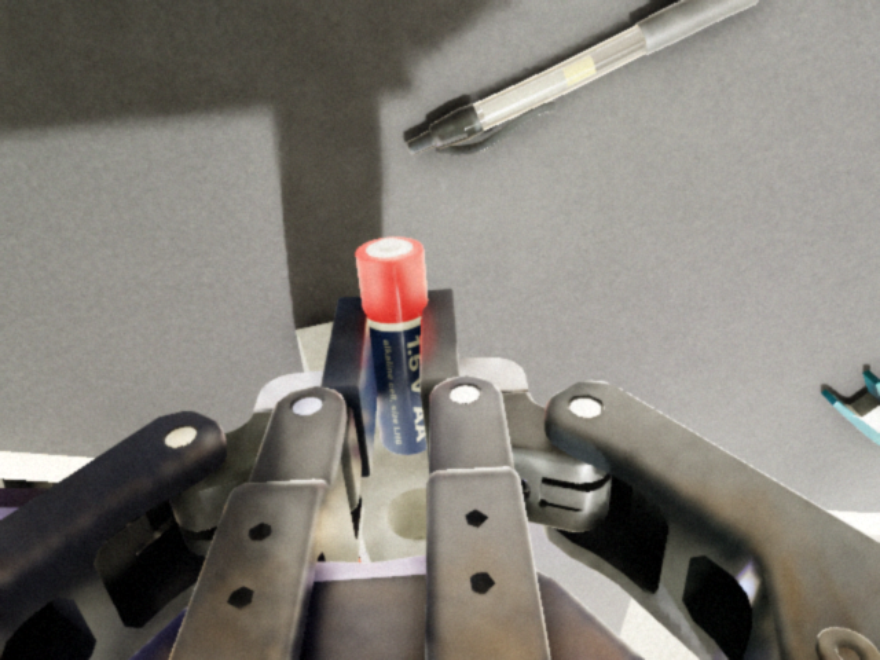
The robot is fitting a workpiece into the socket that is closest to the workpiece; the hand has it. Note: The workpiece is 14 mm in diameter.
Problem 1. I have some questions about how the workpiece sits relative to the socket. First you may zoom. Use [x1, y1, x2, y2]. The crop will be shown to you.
[250, 260, 620, 630]
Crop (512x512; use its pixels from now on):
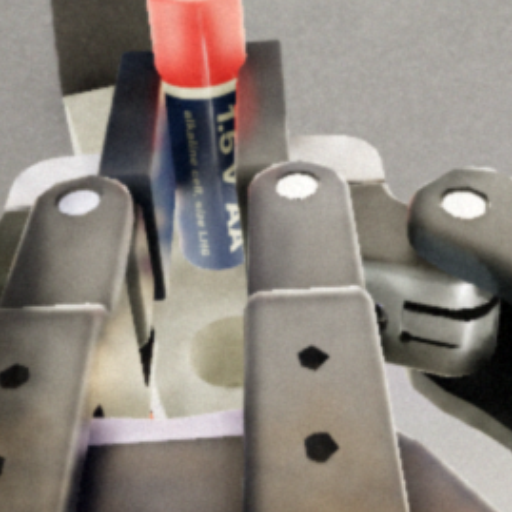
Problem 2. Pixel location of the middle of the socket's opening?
(234, 350)
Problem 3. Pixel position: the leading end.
(220, 246)
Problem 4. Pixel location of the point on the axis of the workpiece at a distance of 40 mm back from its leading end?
(198, 42)
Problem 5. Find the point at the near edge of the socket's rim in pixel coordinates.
(238, 387)
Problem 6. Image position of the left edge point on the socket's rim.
(187, 356)
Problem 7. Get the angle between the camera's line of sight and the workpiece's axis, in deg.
51 degrees
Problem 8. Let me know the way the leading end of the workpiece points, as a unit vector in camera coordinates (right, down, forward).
[0.06, 0.87, 0.49]
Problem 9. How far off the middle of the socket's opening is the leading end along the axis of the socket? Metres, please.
0.0278 m
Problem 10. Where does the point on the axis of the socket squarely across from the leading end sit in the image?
(223, 239)
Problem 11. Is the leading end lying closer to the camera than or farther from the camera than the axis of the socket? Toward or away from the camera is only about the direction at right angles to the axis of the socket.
Closer
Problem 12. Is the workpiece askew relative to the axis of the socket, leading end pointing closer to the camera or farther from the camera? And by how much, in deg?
Closer, 1 degree
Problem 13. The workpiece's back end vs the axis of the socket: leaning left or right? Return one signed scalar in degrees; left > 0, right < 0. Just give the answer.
0
